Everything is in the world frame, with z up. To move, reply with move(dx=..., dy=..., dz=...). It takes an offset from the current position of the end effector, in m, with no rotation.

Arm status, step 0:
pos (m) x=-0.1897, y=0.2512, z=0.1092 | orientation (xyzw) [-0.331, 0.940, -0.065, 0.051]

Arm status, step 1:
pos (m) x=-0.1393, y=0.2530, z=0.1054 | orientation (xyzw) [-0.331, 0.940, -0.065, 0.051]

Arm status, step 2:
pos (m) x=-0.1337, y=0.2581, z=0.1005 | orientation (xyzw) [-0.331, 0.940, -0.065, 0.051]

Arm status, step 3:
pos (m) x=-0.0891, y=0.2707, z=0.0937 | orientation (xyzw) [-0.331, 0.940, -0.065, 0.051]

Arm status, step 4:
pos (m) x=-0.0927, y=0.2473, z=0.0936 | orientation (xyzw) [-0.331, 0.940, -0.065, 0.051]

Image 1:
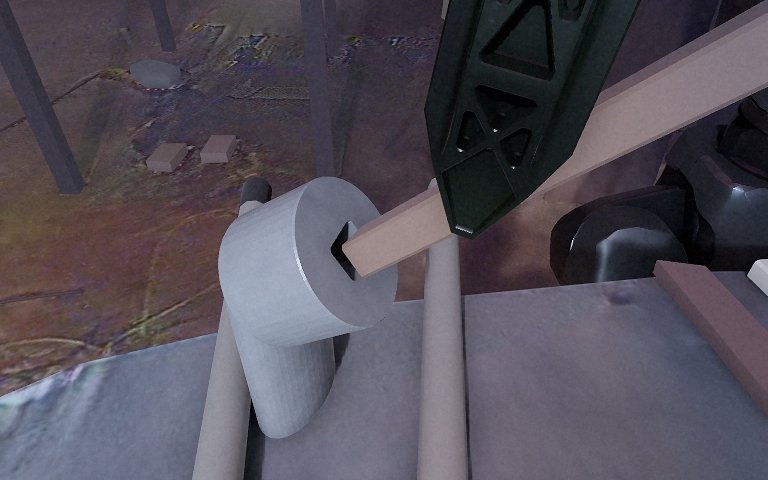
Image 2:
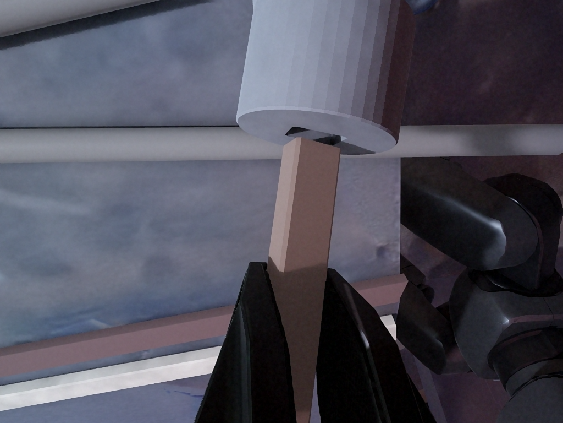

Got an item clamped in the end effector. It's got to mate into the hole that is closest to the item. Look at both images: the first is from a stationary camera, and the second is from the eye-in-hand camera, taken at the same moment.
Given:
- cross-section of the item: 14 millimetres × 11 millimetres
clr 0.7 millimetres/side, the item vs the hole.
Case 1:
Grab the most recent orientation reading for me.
[-0.331, 0.940, -0.065, 0.051]
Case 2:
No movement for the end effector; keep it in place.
move(dx=0.0000, dy=0.0000, dz=0.0000)
